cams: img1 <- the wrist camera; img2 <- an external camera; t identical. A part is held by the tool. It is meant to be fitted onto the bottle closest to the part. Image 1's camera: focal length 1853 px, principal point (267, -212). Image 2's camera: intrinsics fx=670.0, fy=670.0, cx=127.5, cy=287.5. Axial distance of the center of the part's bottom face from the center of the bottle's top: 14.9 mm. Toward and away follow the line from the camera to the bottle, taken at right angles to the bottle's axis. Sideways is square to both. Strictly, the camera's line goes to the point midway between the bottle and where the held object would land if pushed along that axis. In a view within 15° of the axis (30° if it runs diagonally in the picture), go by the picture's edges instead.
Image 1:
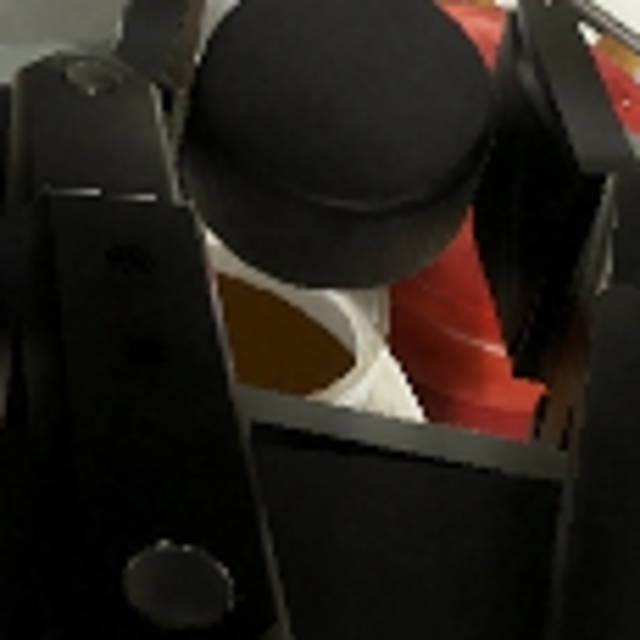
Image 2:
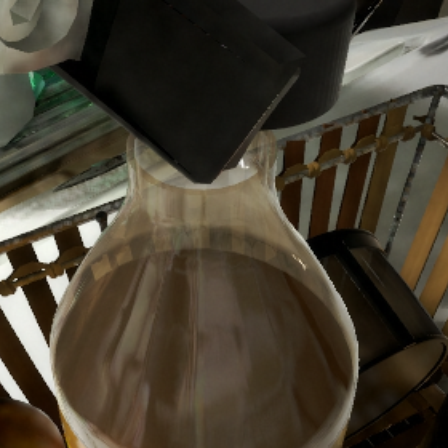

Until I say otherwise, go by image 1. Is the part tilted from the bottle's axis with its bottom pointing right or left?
Right
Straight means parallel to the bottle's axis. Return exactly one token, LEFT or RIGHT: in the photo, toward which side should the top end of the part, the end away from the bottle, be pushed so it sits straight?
RIGHT
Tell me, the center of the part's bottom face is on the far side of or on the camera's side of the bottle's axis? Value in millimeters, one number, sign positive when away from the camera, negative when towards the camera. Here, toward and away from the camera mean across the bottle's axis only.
6.8
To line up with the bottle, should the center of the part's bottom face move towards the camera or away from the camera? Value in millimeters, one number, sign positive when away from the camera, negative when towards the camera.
-6.8
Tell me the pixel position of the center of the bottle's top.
(268, 290)
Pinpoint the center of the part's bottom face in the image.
(328, 162)
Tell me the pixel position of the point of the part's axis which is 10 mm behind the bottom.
(345, 102)
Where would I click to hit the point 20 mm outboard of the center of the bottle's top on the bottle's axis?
(320, 187)
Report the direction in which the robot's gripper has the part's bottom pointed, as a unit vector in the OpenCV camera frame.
[-0.15, 0.71, 0.69]
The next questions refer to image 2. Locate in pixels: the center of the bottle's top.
(201, 145)
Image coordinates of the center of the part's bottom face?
(237, 80)
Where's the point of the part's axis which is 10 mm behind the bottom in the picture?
(245, 12)
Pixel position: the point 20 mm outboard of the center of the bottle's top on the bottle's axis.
(204, 33)
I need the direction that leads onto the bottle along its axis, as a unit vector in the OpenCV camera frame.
[0.06, 0.67, 0.74]
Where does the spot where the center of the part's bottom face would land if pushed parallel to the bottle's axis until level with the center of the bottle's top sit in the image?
(232, 161)
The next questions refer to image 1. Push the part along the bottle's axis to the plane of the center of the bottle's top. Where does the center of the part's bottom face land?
(290, 238)
